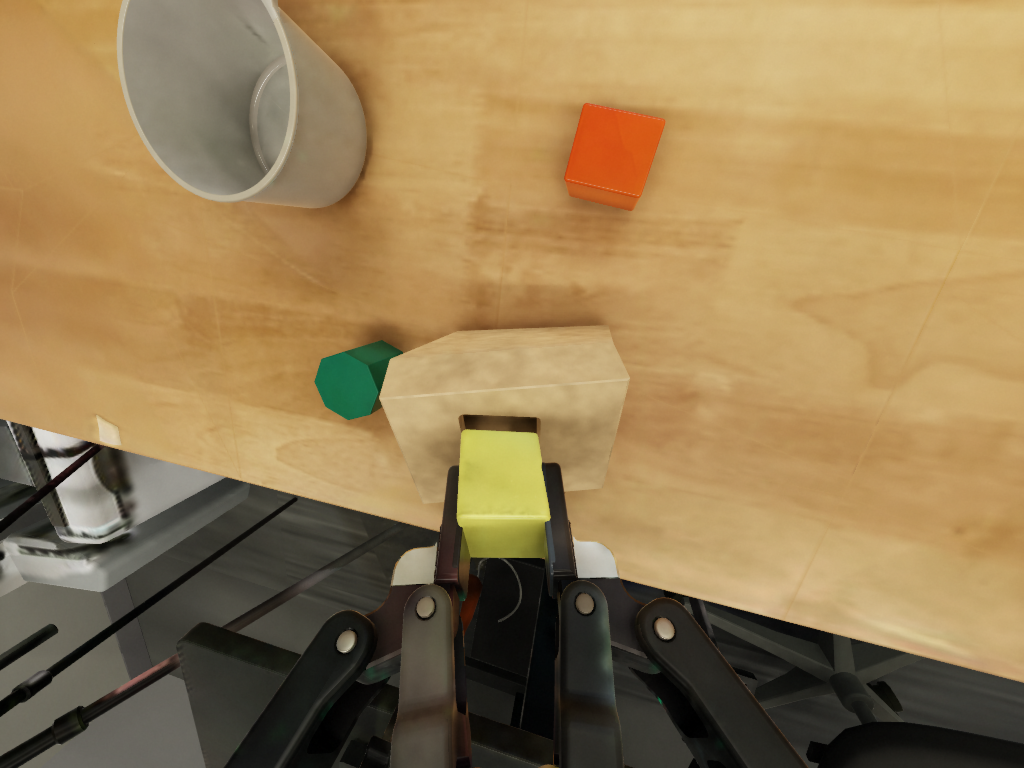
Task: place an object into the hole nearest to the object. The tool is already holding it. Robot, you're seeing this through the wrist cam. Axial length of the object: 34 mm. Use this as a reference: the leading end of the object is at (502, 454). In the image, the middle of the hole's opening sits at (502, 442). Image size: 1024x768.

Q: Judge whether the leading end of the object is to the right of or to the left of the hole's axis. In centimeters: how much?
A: Left, 0.03 cm

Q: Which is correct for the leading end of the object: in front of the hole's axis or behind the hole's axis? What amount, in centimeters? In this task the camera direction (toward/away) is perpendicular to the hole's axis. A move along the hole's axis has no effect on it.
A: In front, 0.34 cm

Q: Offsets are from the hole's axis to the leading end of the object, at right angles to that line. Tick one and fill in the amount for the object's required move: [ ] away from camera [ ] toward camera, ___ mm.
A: Away from camera, 3.4 mm

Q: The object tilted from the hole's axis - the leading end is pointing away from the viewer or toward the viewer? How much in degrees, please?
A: Away, 1 degree

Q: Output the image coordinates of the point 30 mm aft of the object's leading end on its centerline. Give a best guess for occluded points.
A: (505, 528)

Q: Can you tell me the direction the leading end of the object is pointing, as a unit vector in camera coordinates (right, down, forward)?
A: [-0.06, -0.67, 0.74]

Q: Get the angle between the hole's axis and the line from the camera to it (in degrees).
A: 52 degrees

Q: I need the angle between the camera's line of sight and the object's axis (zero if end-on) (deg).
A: 53 degrees

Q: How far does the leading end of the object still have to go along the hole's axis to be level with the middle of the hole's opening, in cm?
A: 0.86 cm

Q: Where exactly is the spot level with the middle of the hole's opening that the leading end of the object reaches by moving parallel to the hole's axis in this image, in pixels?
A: (501, 436)

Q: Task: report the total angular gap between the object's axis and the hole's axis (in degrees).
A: 1 degree
